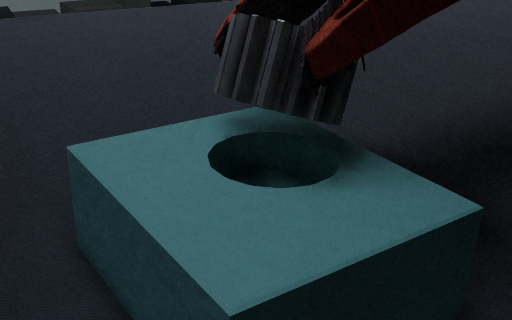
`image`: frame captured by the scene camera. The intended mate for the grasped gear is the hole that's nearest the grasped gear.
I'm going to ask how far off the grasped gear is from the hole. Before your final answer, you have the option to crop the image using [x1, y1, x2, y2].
[150, 10, 370, 230]
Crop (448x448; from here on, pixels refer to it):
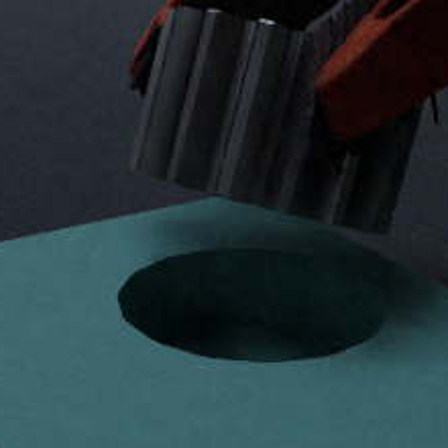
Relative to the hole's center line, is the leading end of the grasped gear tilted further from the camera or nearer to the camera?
Nearer
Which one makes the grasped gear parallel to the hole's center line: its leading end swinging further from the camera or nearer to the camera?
Further
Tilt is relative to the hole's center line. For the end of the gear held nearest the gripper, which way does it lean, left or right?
right
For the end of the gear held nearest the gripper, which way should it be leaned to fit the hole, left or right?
left
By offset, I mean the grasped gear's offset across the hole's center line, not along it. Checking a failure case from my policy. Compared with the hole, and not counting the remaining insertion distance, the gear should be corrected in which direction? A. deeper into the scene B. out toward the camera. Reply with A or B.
B
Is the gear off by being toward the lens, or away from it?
Away from the lens, 6.2 mm.
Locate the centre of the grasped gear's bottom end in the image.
(257, 201)
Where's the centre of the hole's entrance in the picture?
(252, 299)
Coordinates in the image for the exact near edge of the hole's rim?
(249, 362)
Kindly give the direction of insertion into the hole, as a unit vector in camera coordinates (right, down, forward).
[-0.03, 0.91, 0.42]
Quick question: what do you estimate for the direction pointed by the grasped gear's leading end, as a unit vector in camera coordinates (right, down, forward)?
[-0.25, 0.96, 0.13]
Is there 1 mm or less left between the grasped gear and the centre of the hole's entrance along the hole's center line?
No
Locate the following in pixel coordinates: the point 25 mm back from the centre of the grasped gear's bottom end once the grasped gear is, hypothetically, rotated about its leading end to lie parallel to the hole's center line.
(265, 44)
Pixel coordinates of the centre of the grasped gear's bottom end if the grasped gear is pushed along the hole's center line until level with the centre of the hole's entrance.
(253, 283)
